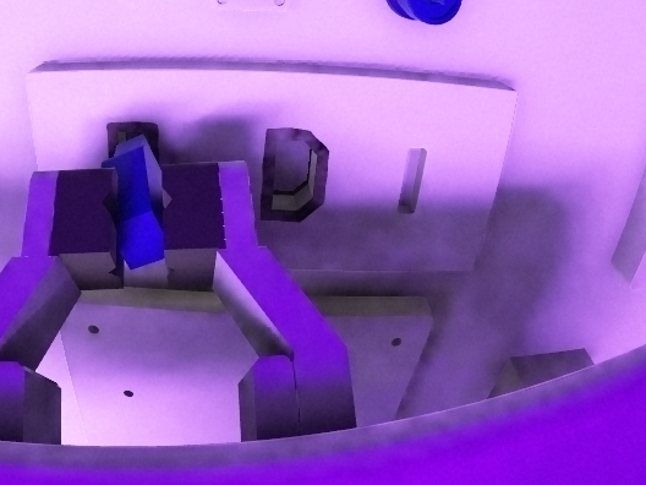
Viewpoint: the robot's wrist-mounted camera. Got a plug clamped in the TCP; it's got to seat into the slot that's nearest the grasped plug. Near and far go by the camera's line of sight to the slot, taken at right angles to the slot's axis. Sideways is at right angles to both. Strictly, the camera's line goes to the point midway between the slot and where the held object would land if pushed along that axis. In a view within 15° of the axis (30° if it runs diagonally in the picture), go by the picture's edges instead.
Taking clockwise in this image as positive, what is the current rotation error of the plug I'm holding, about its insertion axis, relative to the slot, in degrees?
-22°

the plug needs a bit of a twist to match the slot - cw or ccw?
cw

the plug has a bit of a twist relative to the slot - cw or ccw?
ccw

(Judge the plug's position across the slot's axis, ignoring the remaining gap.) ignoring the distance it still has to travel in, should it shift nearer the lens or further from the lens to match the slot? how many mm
further from the lens, 3 mm

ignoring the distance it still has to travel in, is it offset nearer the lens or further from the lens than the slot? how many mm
nearer the lens, 3 mm

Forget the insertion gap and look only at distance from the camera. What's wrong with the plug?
Too close to the camera.

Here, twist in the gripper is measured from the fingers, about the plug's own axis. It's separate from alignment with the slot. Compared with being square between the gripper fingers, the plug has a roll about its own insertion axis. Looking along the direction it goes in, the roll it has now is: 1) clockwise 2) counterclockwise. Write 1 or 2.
2

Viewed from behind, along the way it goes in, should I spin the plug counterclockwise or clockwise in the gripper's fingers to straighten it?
clockwise

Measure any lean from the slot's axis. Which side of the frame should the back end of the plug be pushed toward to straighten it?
Left

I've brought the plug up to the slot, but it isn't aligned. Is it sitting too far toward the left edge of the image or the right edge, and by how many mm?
The right edge, 3 mm

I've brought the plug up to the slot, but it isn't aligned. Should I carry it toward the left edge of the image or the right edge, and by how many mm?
The left edge, 3 mm

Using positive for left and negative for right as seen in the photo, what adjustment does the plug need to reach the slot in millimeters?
+3 mm
